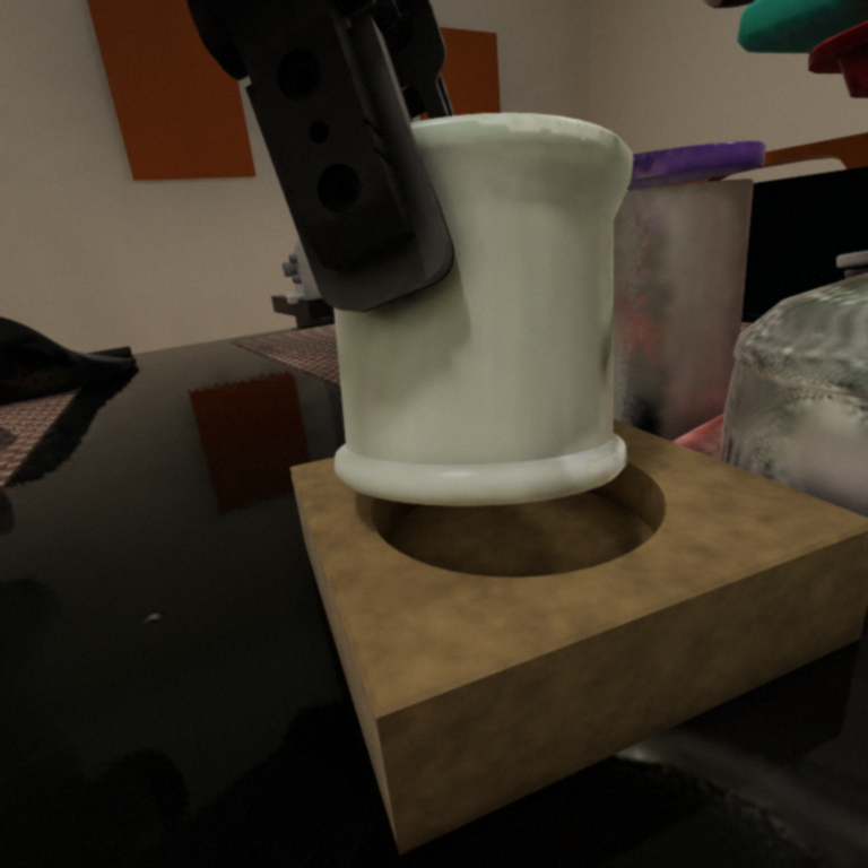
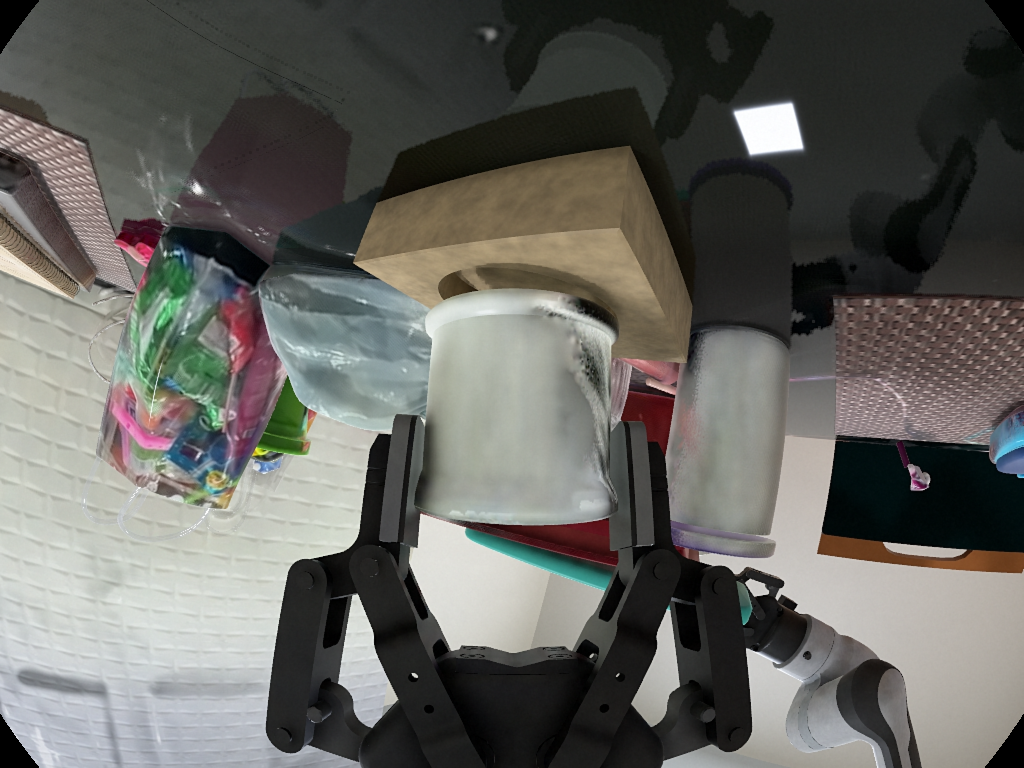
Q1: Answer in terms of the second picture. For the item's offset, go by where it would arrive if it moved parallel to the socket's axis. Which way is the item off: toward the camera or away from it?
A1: Toward the camera, 7.4 mm.
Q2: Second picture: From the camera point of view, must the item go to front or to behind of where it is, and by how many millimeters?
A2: To behind, 7.4 mm
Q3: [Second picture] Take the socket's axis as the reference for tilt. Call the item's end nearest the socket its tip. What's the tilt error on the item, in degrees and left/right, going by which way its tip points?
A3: 10° left
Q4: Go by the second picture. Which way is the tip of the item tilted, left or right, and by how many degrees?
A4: Left, 10 degrees
